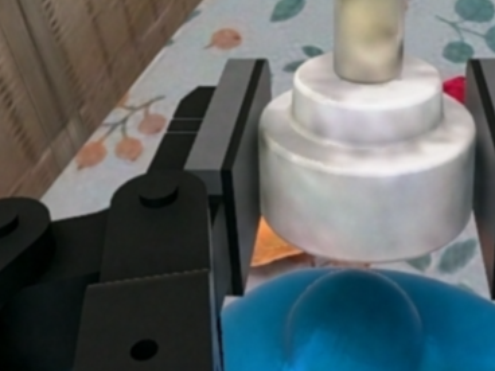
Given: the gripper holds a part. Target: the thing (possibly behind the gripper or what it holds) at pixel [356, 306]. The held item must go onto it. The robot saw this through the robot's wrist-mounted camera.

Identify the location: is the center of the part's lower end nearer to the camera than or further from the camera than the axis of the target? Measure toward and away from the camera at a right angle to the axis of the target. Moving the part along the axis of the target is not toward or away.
nearer
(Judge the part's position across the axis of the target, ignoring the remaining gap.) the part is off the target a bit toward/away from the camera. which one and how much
toward, 2 mm
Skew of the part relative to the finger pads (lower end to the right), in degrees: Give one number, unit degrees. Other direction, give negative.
-2
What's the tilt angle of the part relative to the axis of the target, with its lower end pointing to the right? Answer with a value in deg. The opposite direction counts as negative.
+1
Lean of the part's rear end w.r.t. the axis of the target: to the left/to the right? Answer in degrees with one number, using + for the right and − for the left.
-1
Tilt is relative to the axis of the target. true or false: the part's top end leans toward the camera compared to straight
false
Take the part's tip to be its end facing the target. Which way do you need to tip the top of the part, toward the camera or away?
toward
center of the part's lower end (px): (365, 203)
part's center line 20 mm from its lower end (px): (367, 96)
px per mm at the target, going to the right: 4.8
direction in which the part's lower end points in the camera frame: [-0.01, 0.94, 0.33]
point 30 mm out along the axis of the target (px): (359, 227)
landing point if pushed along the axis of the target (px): (359, 314)
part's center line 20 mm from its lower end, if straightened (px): (368, 129)
